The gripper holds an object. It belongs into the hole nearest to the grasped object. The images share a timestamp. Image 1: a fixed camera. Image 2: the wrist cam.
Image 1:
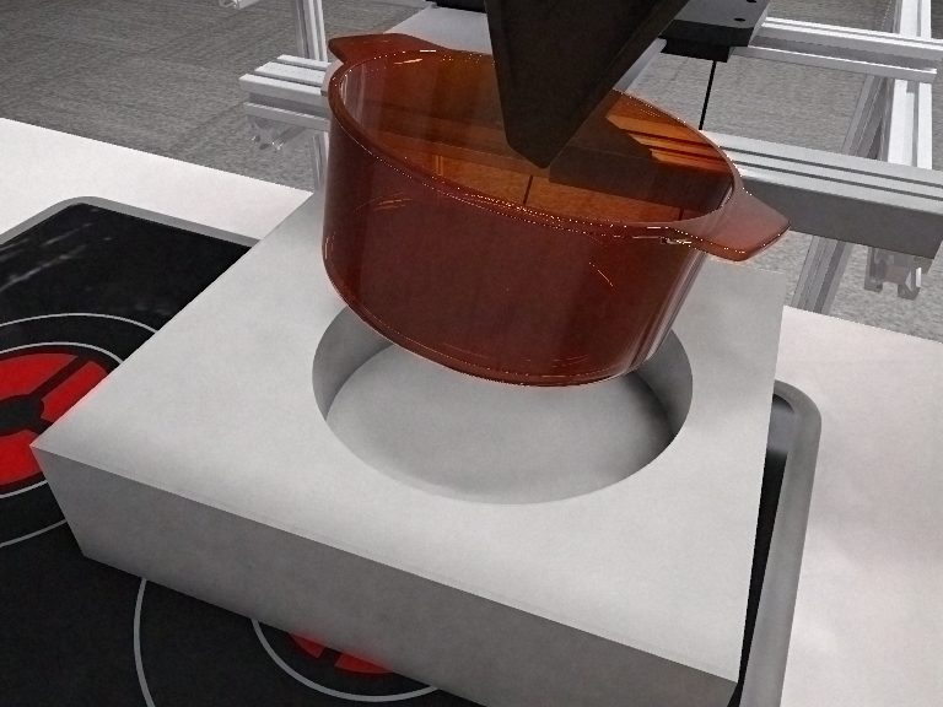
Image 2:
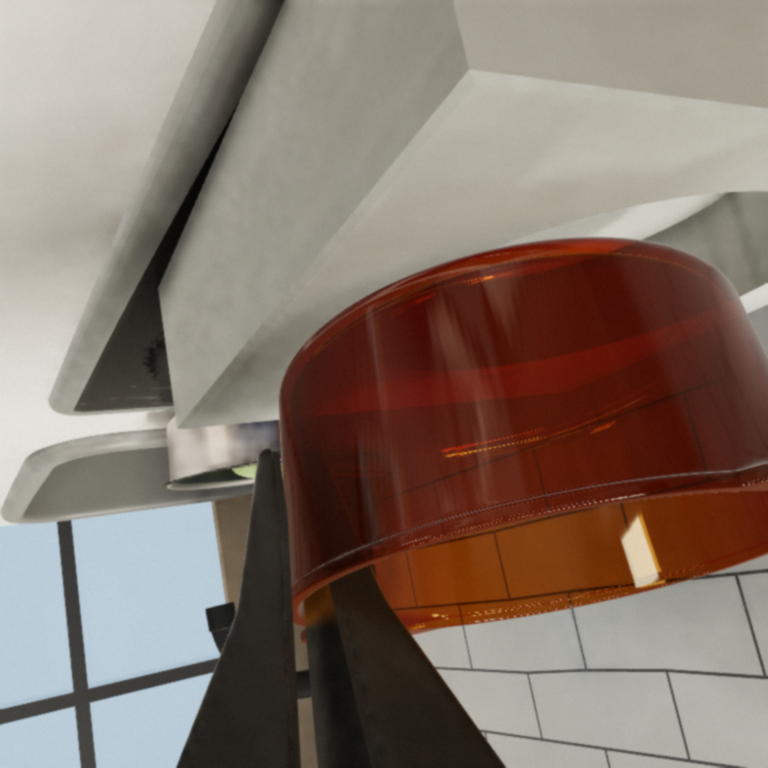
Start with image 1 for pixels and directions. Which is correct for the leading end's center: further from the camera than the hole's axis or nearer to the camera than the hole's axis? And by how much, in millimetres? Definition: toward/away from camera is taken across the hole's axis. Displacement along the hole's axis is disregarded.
17 mm further
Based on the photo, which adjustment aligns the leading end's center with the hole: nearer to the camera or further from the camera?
Nearer
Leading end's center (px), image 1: (496, 281)
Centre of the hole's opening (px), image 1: (501, 358)
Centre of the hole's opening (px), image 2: (583, 302)
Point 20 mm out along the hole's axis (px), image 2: (610, 407)
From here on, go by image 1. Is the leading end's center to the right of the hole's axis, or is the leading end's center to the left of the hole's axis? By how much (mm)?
2 mm left
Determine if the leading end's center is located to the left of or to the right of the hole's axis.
Left
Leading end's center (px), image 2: (500, 363)
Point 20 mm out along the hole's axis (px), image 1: (505, 283)
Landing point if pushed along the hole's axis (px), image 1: (495, 311)
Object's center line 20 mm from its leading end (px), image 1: (517, 204)
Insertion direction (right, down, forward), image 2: [-0.19, -0.96, 0.22]
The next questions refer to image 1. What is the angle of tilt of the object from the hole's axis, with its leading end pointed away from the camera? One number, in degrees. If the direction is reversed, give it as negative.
-4
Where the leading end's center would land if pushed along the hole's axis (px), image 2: (490, 319)
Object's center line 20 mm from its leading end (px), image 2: (526, 467)
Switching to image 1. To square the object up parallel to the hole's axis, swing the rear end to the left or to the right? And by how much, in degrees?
12° left
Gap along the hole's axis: 8 mm
